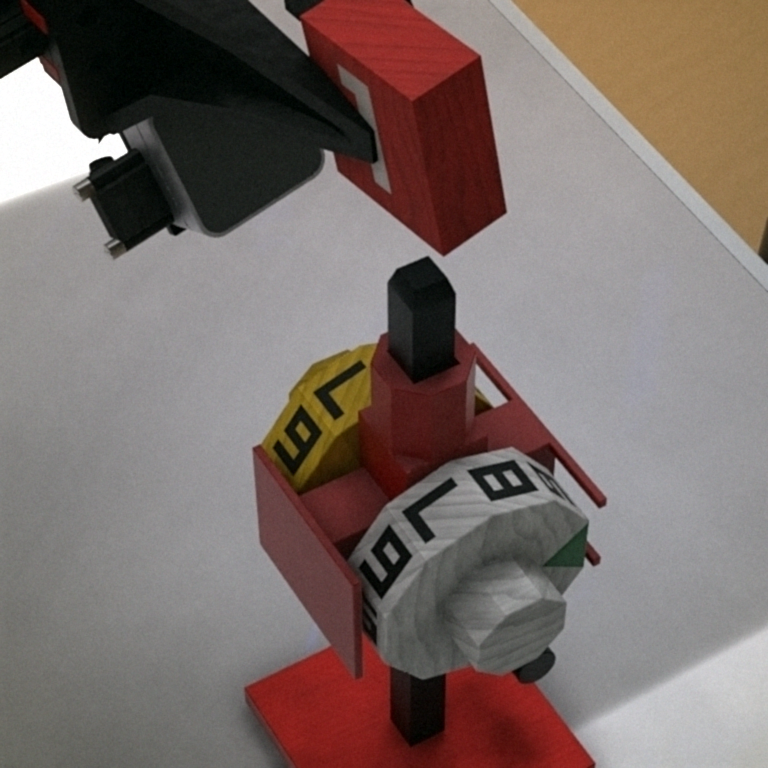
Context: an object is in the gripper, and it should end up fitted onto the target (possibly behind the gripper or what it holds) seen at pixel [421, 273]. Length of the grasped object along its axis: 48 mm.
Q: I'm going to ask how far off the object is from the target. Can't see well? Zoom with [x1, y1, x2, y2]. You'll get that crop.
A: [310, 90, 570, 350]
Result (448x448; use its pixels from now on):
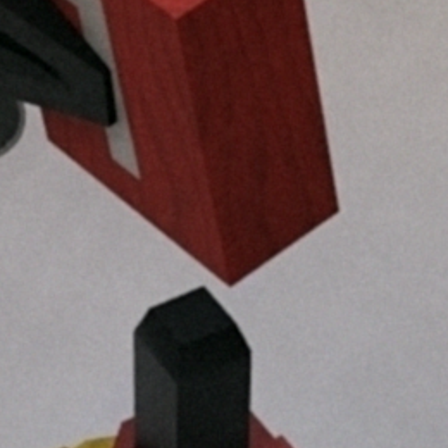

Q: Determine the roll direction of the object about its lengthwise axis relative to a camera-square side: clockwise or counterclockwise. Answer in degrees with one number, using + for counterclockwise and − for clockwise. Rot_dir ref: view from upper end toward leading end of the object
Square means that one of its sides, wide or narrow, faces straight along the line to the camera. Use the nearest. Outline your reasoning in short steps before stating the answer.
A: Across its leading end, its midline runs from (136, 213) to (245, 138)
Square to the camera, that would run from (122, 190) to (261, 161)
So it's rolled about 30° counterclockwise
Final answer: 30

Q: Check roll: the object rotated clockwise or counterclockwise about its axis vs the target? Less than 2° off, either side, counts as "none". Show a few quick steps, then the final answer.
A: Across its leading end, its midline runs from (136, 213) to (245, 138)
Matched to the target, that would run from (128, 205) to (254, 147)
So it's rolled about 13° counterclockwise
Final answer: counterclockwise

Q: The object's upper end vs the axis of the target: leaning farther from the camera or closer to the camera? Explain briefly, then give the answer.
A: If it were straight, the object would be seen about 47° from end-on
It's seen about 45° from end-on
Its upper end leans 47 - 45 = 2° closer to the camera, so its leading end points farther from the camera
Final answer: closer

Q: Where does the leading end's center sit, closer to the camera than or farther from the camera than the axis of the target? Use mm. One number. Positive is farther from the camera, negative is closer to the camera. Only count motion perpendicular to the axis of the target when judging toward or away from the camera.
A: 11.4

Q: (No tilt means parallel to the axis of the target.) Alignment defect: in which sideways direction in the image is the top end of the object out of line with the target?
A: Left

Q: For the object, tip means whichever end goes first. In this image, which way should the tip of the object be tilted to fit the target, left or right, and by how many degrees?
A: Left, 9 degrees
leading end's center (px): (191, 175)
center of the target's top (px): (192, 315)
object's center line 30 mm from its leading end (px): (157, 11)
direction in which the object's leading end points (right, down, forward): [0.16, 0.63, 0.76]
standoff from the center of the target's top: 15.1 mm
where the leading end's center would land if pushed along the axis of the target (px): (190, 257)
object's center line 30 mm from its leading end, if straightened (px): (193, 2)
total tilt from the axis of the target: 9°
